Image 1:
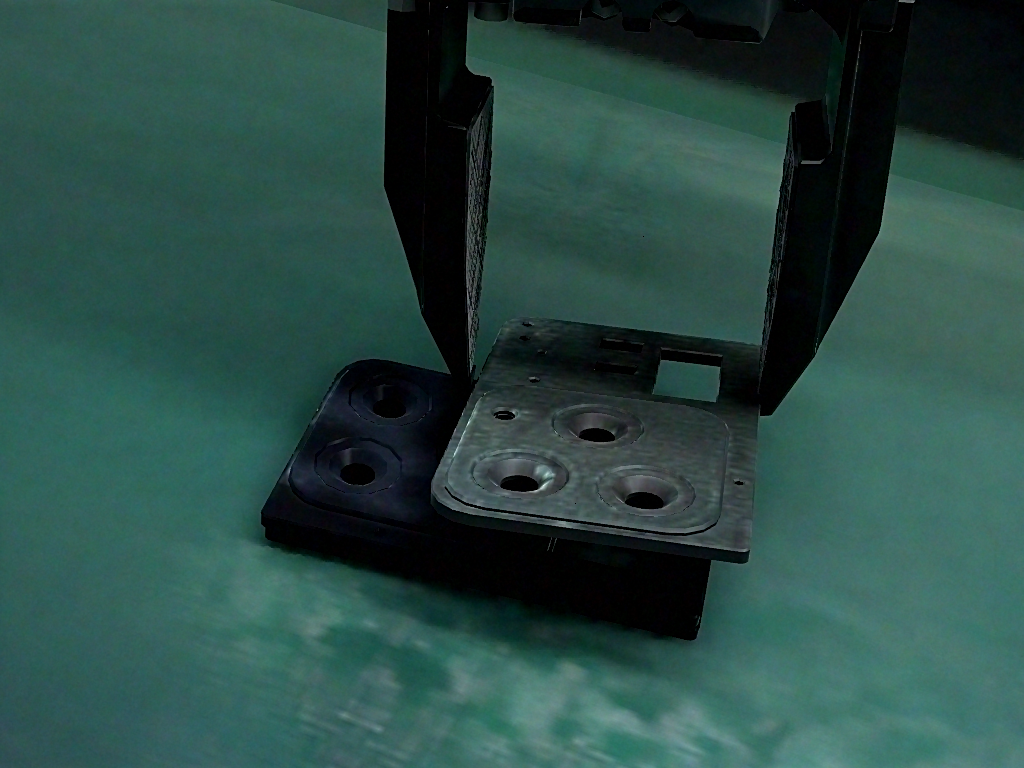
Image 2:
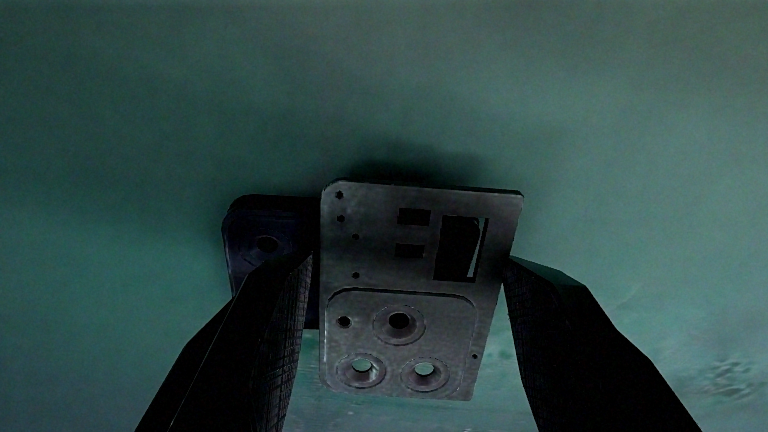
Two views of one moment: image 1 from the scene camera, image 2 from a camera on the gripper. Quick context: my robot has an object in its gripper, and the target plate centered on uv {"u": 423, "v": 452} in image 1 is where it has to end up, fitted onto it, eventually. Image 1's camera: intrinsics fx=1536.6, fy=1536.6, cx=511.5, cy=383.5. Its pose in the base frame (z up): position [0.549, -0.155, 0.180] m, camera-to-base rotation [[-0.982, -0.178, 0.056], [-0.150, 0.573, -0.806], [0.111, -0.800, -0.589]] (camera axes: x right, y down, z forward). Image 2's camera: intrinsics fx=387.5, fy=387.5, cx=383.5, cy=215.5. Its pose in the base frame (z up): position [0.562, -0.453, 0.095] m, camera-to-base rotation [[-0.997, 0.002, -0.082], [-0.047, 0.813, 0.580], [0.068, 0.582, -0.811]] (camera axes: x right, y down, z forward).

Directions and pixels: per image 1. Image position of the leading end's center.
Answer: (610, 428)
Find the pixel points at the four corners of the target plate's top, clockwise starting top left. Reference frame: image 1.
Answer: (347, 350), (569, 400), (512, 571), (257, 510)
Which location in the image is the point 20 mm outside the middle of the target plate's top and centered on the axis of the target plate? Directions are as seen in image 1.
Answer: (432, 360)
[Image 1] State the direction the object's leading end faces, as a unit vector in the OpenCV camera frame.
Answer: [-0.05, 0.89, 0.45]
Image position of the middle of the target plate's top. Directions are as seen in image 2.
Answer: (300, 282)
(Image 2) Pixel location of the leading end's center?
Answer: (407, 302)
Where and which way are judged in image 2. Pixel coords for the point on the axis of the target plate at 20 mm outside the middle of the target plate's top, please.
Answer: (292, 335)
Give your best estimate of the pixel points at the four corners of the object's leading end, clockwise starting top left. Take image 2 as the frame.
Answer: (321, 175), (523, 190), (469, 395), (319, 386)
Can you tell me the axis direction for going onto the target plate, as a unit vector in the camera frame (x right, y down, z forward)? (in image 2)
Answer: [-0.07, -0.58, 0.81]
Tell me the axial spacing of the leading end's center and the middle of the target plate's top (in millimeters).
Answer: 11.1 mm
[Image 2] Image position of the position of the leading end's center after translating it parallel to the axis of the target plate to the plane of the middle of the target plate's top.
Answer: (402, 275)
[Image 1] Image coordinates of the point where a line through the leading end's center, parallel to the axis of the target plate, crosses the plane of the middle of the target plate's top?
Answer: (601, 477)
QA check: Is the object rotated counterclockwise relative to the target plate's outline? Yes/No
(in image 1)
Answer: Yes
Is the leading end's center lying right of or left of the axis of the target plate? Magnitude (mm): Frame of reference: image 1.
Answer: Right, 31.9 mm
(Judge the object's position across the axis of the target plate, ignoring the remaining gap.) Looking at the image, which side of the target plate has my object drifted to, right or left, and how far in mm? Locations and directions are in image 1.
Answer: Right, 31.9 mm
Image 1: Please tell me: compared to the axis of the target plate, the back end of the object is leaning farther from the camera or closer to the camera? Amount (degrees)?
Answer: Farther, 9°
